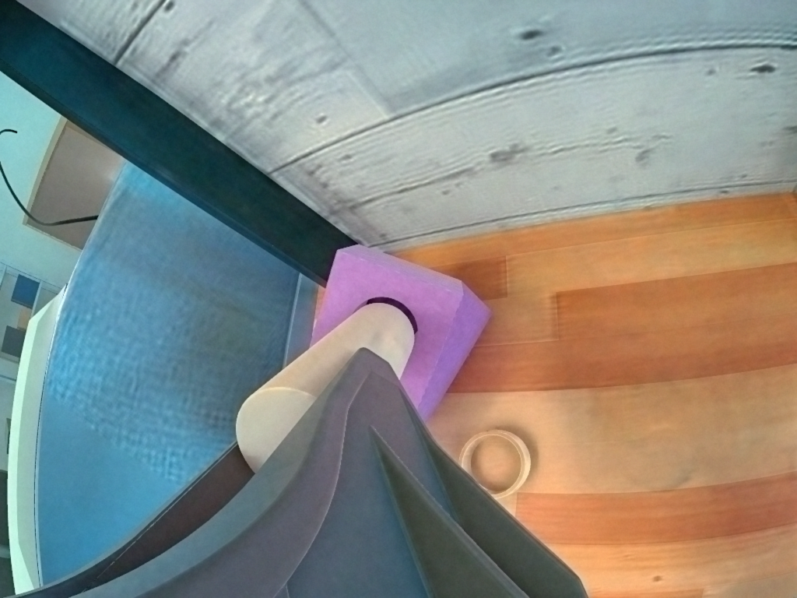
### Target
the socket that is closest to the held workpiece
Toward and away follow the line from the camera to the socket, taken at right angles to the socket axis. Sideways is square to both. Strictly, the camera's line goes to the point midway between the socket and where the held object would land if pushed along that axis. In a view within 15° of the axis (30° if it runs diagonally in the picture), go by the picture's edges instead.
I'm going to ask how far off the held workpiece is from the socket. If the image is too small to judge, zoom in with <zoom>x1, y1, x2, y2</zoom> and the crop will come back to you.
<zoom>320, 260, 450, 390</zoom>
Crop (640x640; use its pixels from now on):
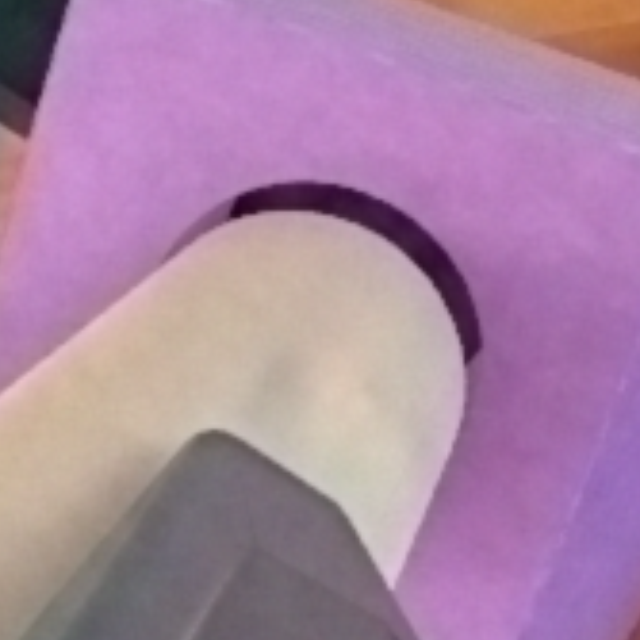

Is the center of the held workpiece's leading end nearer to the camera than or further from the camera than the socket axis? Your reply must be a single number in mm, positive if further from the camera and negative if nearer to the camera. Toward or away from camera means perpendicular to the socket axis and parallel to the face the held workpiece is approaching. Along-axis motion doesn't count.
1.7

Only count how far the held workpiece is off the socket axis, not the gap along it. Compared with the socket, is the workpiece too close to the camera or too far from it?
Too far

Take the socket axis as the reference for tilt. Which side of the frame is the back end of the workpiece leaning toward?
Left

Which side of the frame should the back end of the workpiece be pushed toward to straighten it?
Right

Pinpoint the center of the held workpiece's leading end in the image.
(298, 375)

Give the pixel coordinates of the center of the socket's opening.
(309, 351)

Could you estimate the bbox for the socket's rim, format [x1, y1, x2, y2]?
[142, 182, 481, 512]

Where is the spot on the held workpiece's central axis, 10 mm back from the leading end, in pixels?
(273, 408)

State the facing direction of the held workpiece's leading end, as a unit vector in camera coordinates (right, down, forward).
[0.16, -0.18, 0.97]

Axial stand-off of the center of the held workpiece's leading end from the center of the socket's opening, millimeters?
2.0 mm

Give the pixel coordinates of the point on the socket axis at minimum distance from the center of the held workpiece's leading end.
(305, 357)

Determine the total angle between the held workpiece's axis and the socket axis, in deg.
1.9
